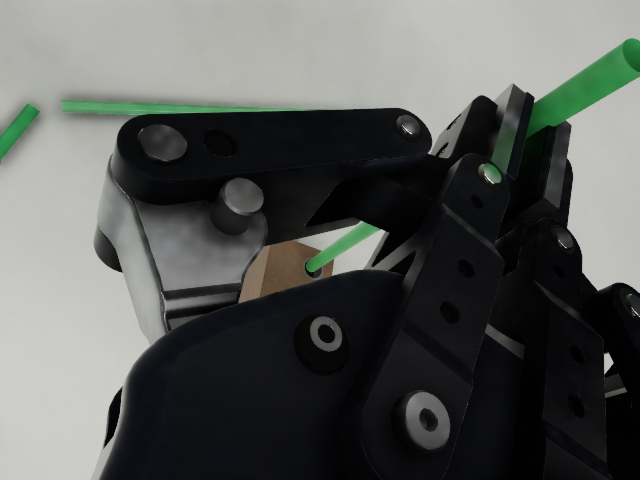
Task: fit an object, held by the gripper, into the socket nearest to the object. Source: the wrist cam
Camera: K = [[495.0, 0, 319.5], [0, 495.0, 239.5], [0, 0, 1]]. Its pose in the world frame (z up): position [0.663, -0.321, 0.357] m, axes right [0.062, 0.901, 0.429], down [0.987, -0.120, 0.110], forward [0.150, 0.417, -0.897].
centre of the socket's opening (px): (313, 268)
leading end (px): (311, 266)
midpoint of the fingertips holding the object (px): (516, 129)
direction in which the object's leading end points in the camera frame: [-0.28, 0.22, 0.93]
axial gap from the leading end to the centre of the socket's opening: 2.5 mm
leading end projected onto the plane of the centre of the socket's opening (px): (309, 267)
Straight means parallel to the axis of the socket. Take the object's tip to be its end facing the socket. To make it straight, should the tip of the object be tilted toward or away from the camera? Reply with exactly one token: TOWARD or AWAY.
TOWARD
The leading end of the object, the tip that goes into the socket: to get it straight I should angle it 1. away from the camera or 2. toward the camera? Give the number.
2
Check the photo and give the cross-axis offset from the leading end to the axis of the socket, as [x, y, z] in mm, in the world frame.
[1.2, 2.7, 0.0]
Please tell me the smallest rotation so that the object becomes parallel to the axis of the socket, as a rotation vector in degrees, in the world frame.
[-14, -1, -5]
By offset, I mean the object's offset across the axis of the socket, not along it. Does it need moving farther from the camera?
Yes.
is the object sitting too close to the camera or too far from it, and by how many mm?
too close to the camera, 2.4 mm
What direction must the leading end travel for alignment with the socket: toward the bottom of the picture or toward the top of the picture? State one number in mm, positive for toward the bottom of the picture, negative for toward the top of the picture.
+1.7
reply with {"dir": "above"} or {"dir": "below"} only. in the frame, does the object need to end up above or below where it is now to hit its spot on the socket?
{"dir": "below"}
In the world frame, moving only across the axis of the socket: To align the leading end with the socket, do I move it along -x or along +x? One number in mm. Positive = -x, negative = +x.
-1.2
